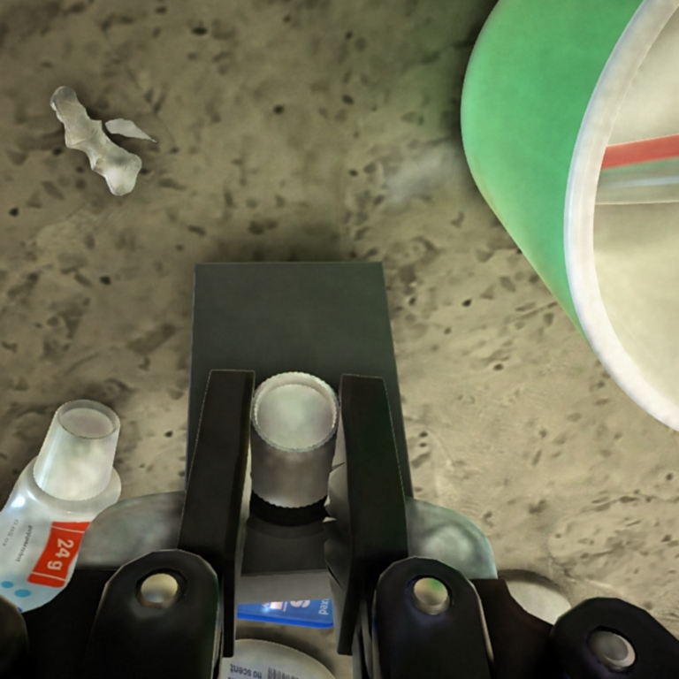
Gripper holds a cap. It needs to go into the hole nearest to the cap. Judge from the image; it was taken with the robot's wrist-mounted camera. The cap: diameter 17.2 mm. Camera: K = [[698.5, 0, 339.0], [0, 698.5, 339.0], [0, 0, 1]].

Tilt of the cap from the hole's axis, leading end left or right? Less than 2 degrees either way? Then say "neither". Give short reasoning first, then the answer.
Leading end at (292, 462)
10 mm back along its center line: (294, 434)
If it were straight, that would be at (293, 438)
The difference has a component of 0.5 px right
At about 6.19 px/mm, that's 0.5 / 6.19 = 0.1 mm
Its tail end leans asin(0.1 / 10) = 1° that way, so its leading end points left
Final answer: neither

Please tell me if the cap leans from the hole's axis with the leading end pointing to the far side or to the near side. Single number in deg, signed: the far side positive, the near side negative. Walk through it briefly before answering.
Leading end at (292, 462)
10 mm back along its center line: (294, 434)
If it were straight, that would be at (293, 438)
The difference has a component of 4.2 px to the far side
At about 5.7 px/mm, that's 4.2 / 5.7 = 0.7 mm
Its tail end leans asin(0.7 / 10) = 4° that way, so its leading end points to the near side
Final answer: -4
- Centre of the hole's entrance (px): (290, 470)
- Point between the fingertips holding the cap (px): (295, 419)
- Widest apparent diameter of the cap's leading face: 100 px
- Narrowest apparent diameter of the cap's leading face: 90 px
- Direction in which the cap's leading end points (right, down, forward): [-0.09, 0.59, 0.80]
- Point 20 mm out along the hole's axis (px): (293, 422)
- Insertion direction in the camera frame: [-0.08, 0.53, 0.85]
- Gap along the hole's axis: 3.1 mm
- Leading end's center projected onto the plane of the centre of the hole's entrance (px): (291, 469)
